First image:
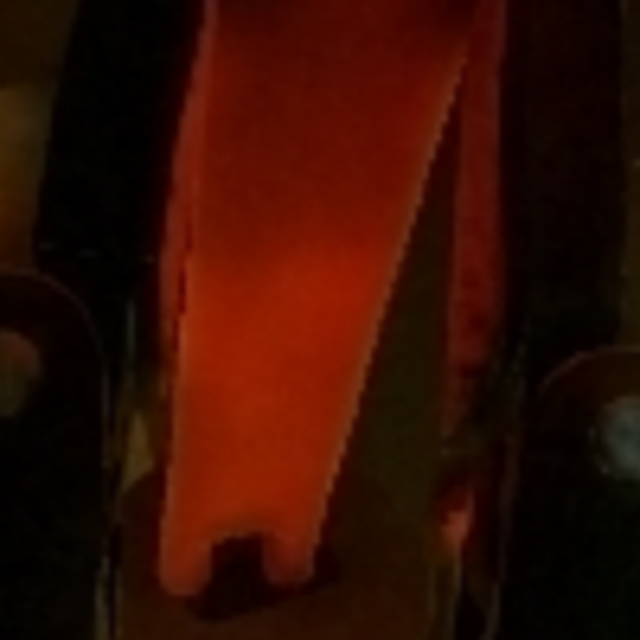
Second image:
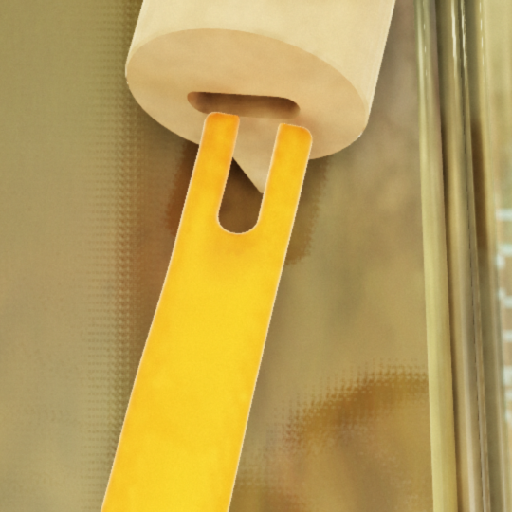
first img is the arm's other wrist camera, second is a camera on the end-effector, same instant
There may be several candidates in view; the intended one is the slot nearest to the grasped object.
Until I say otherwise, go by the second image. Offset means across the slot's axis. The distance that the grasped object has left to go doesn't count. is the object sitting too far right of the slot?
yes
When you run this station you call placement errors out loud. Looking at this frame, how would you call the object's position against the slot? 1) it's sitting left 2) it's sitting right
2
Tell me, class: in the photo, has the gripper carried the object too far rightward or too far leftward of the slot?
It has carried it too far rightward.
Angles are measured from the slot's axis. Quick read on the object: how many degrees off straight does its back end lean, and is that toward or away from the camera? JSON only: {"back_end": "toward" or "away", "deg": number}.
{"back_end": "toward", "deg": 9}
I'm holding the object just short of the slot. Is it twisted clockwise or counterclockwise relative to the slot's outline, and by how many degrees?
Clockwise, 14 degrees.
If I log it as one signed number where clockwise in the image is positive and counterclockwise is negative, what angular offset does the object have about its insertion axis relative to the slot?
14°
